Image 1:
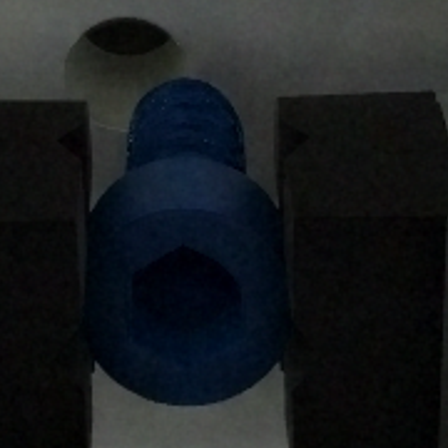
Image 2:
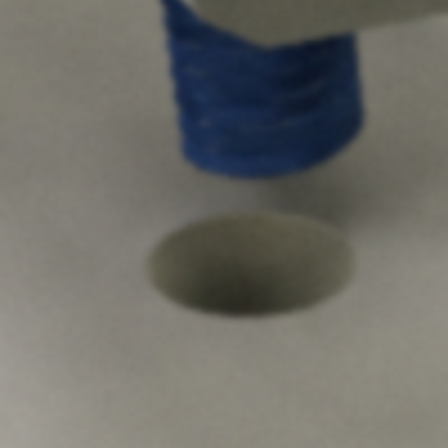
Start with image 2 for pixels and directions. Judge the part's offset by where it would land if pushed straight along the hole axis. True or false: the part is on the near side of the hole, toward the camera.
False

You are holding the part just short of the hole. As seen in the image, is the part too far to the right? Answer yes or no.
Yes

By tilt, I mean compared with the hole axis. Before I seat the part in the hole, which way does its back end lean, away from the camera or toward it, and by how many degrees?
Toward the camera, by 3 degrees.

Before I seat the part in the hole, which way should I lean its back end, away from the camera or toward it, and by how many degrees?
Away from the camera, by 3 degrees.

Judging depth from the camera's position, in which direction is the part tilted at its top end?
Toward the camera's position

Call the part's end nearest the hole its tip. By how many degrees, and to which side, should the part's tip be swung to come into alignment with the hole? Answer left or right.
4 degrees, left
